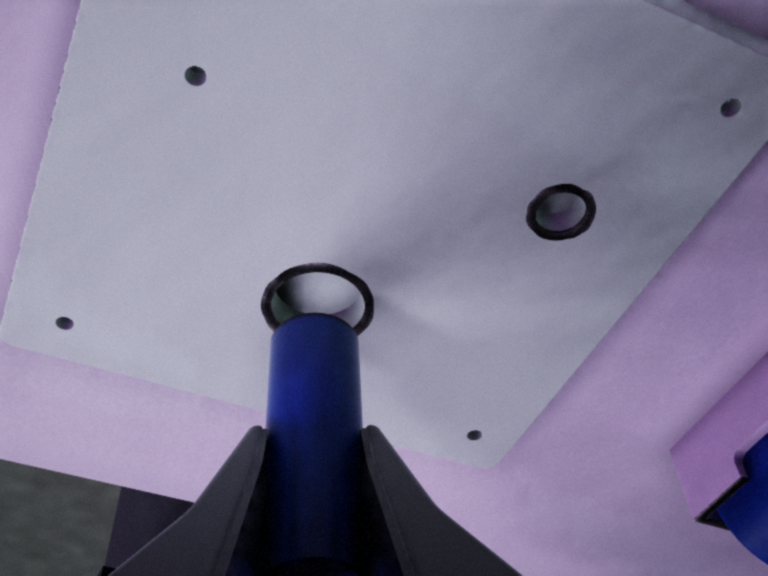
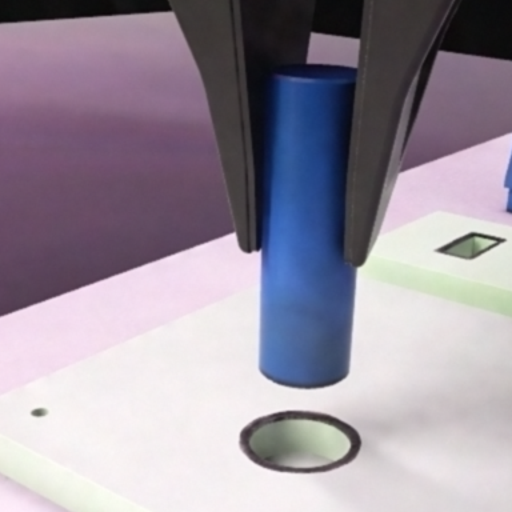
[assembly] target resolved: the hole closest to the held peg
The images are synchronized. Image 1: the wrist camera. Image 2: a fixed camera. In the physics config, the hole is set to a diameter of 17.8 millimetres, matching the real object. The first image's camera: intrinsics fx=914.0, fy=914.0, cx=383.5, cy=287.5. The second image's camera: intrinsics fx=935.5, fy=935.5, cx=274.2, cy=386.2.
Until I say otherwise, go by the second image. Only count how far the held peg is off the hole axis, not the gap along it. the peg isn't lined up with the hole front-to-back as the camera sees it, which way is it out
back, away from the camera
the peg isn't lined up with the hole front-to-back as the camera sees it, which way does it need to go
forward, toward the camera
